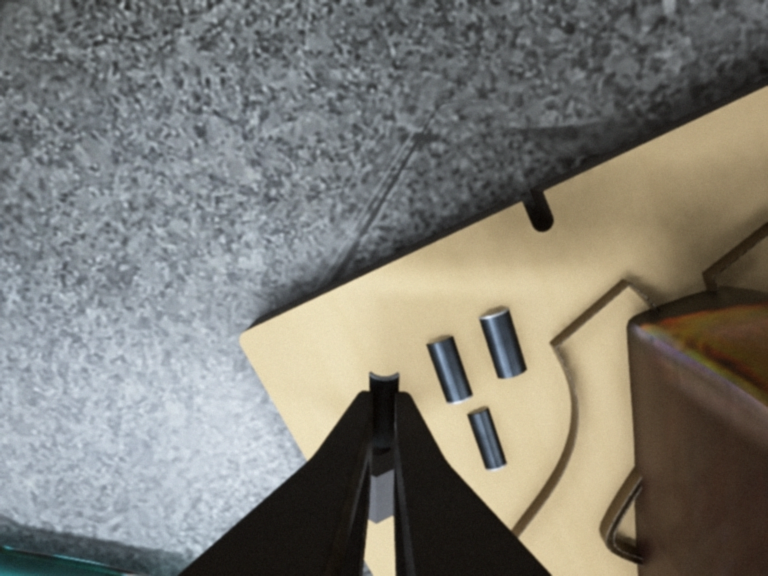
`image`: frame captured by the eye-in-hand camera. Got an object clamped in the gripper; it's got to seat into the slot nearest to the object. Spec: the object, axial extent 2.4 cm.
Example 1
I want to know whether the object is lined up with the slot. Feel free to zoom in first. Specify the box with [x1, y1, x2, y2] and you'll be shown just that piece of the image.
[290, 320, 450, 480]
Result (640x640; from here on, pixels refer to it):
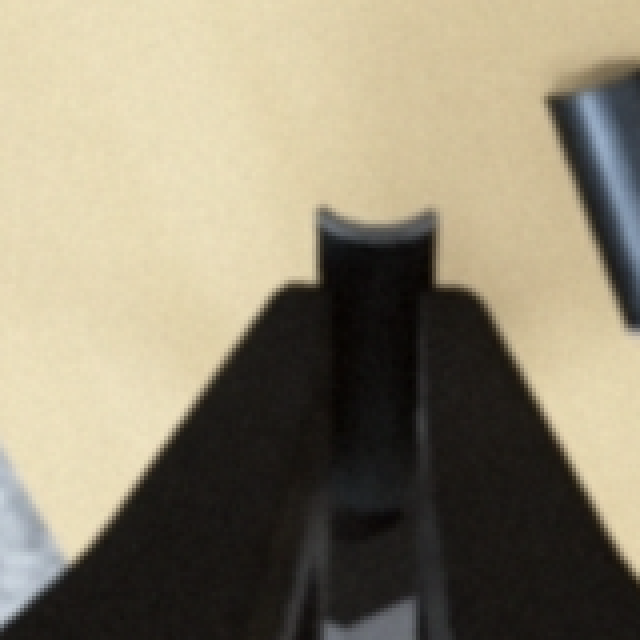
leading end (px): x=375, y=497
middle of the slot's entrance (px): x=349, y=523
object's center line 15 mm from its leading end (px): x=376, y=332
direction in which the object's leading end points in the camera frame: [0.00, 0.82, 0.57]
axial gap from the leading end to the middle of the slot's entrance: 8.3 mm
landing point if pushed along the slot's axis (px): x=375, y=581

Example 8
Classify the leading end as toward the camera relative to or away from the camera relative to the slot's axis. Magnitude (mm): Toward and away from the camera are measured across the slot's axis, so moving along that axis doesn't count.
4.5 mm toward

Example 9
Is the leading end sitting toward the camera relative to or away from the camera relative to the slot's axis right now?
toward
